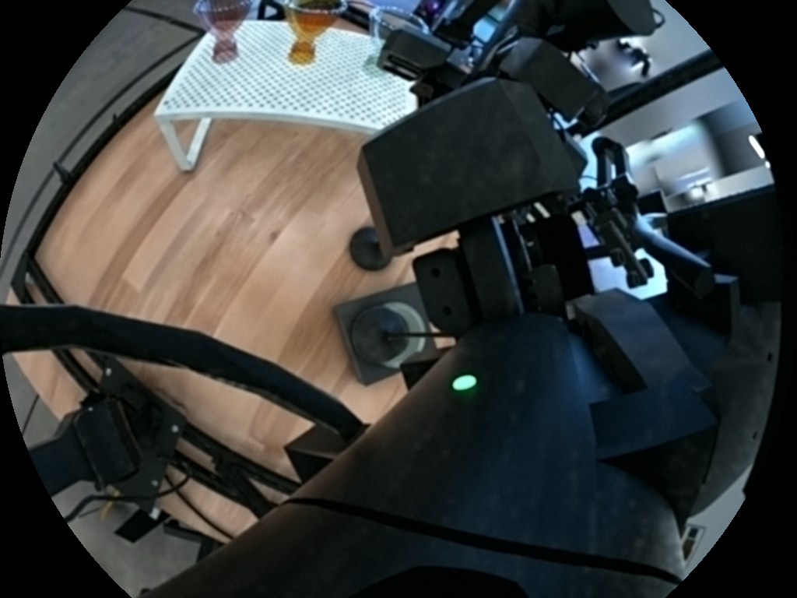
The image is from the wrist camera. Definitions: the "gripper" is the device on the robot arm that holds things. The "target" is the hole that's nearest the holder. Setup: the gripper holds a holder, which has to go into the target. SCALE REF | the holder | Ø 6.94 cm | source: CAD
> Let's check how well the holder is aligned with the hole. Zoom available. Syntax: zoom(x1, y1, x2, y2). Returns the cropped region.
zoom(300, 260, 470, 430)
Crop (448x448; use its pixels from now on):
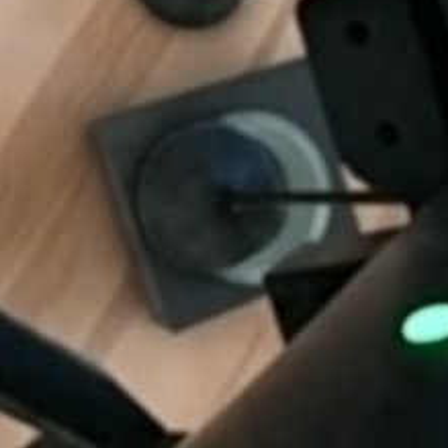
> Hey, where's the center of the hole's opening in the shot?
(254,197)
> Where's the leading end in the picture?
(210,197)
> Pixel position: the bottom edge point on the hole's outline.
(252,269)
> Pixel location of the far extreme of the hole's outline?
(318,198)
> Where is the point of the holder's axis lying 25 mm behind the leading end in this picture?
(232,197)
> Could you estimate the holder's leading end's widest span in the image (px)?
148
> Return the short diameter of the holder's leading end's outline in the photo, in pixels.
136
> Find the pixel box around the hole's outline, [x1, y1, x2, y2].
[185, 124, 318, 269]
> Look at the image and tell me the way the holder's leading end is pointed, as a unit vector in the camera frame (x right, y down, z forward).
[-0.44, 0.11, 0.89]
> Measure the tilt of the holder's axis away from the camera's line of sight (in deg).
22
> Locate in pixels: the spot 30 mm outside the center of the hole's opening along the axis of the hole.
(279,197)
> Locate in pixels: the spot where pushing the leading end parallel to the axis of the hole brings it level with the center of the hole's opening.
(203,197)
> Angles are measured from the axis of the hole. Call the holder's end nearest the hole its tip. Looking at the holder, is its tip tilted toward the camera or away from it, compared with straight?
toward
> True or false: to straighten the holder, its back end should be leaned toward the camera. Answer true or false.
true
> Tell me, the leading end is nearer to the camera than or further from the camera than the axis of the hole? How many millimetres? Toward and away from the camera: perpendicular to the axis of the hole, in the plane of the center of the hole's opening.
26.6 mm nearer
